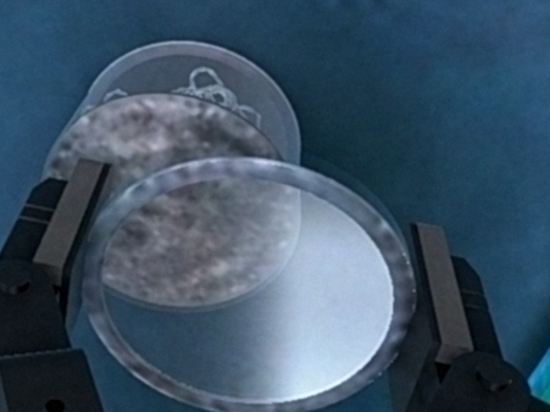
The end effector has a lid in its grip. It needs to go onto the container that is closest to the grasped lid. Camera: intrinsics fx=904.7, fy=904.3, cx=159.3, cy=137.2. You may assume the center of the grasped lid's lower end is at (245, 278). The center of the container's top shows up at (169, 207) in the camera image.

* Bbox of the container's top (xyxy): [41, 89, 301, 309]
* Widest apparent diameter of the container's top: 263 px
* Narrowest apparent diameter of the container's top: 213 px
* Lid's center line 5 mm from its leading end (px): (243, 296)
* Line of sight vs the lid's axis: 40°
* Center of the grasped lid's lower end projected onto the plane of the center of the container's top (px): (258, 190)
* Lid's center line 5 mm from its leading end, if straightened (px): (242, 295)
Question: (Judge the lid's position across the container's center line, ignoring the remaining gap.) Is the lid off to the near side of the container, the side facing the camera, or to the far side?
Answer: near
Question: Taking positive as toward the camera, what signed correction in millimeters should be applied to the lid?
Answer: -9.7 mm
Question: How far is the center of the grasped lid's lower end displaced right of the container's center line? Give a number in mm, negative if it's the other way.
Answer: 18.3
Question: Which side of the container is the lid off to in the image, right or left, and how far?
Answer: Right, 18.3 mm
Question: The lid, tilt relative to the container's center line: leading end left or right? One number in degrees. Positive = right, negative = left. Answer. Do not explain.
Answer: -1
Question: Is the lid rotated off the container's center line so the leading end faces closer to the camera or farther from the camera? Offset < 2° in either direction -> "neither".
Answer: neither
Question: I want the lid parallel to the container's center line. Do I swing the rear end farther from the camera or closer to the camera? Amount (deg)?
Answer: Closer, 1°
